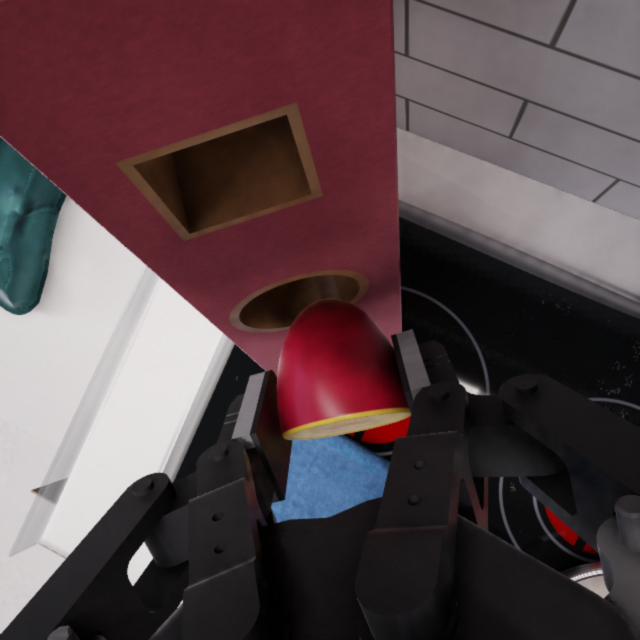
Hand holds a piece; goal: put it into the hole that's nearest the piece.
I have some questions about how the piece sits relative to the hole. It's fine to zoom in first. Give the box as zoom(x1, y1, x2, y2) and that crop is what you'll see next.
zoom(160, 200, 470, 510)
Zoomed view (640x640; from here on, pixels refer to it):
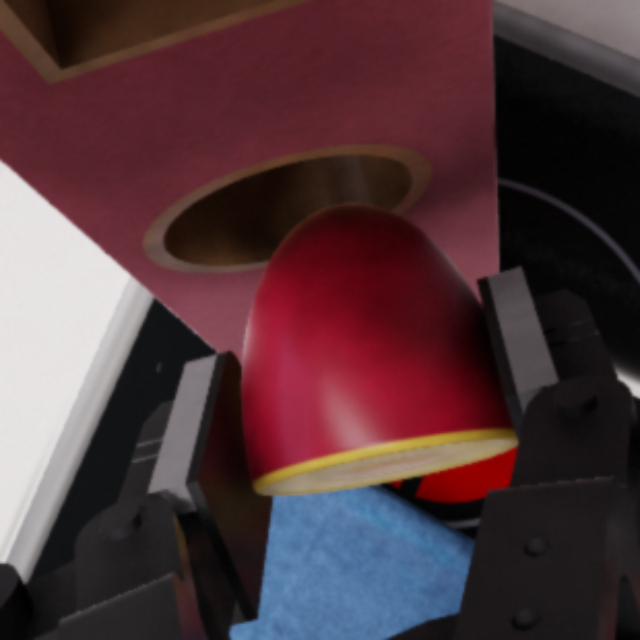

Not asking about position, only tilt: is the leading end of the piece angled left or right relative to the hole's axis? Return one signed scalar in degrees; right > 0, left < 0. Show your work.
Leading end at (338, 208)
30 mm back along its center line: (376, 401)
If it were straight, that would be at (394, 396)
The difference has a component of 19.4 px left
At about 6.94 px/mm, that's 19.4 / 6.94 = 2.8 mm
Its back end leans asin(2.8 / 30) = 5° that way, so its leading end points right
Final answer: 5

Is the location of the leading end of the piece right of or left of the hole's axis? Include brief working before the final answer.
Leading end at (338, 208), hole at (289, 214)
Gap along the axis ≈ 0.6 mm
Pushed straight in, it lands at (337, 204)
Its miss has a component of 48.7 px right
Scale that way ≈ 6.63 px/mm
Offset = 48.7 / 6.63 = 7.3 mm
Final answer: Right

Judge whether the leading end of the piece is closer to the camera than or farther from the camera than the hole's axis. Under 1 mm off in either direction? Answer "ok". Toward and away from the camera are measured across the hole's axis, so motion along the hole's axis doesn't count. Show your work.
Leading end at (338, 208), hole at (289, 214)
Gap along the axis ≈ 0.6 mm
Pushed straight in, it lands at (337, 204)
Its miss has a component of 4.0 px farther from the camera
Scale that way ≈ 2.27 px/mm
Offset = 4.0 / 2.27 = 1.8 mm
Final answer: Farther
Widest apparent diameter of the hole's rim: 258 px
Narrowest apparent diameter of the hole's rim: 89 px
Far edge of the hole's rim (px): (303, 252)
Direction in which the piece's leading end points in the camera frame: [-0.18, -0.94, 0.29]
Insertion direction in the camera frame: [-0.27, -0.91, 0.31]
